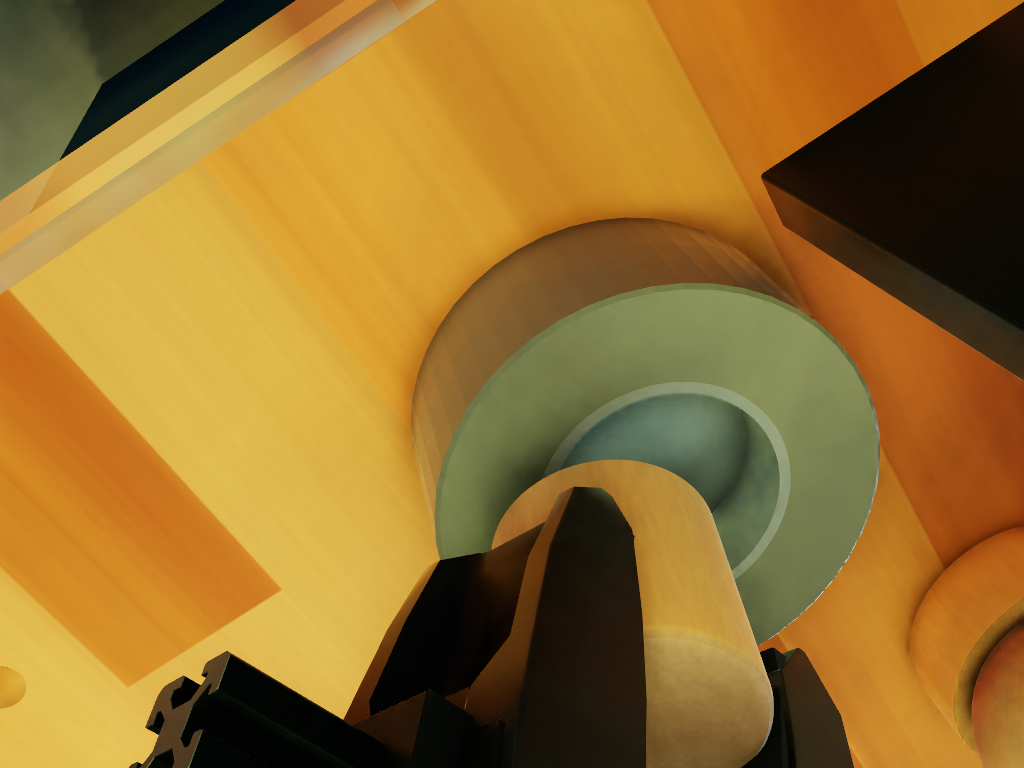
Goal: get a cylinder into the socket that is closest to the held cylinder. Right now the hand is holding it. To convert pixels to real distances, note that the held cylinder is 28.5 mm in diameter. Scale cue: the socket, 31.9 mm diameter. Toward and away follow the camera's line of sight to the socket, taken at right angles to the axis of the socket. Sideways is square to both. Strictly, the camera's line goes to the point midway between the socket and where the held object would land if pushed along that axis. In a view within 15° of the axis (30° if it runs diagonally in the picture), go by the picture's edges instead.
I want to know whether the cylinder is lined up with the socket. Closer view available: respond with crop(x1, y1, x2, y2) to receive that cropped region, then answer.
crop(260, 188, 840, 768)
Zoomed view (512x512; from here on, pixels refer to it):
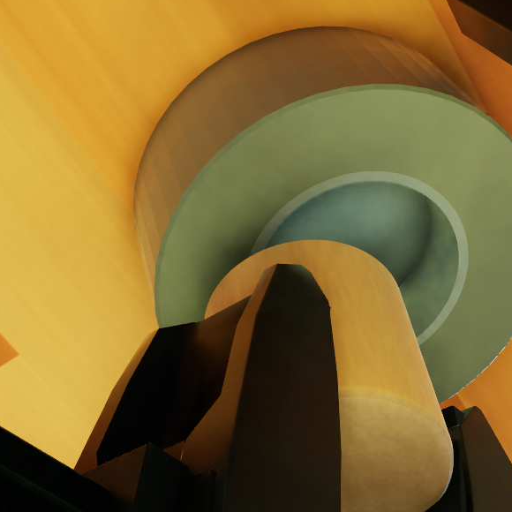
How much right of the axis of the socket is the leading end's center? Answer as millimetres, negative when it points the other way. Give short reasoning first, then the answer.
Leading end at [303, 320], socket at [357, 277]
Gap along the axis ≈ 7.5 mm
Pushed straight in, it lands at [290, 293]
Its miss has a component of 66.4 px left
Scale that way ≈ 6.71 px/mm
Offset = 66.4 / 6.71 = 9.9 mm
Answer: -9.9
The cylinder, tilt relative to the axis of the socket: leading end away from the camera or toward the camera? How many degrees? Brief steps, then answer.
Leading end at [303, 320]
10 mm back along its center line: [314, 368]
If it were straight, that would be at [322, 361]
The difference has a component of 3.1 px away from the camera
At about 5.9 px/mm, that's 3.1 / 5.9 = 0.5 mm
Its rear end leans asin(0.5 / 10) = 3° that way, so its leading end points toward the camera
Answer: 3 degrees toward
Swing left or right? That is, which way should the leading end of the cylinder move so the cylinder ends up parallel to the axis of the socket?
left
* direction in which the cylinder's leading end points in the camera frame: [-0.08, -0.53, 0.84]
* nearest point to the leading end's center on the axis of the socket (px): [373, 303]
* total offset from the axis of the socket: 10.3 mm
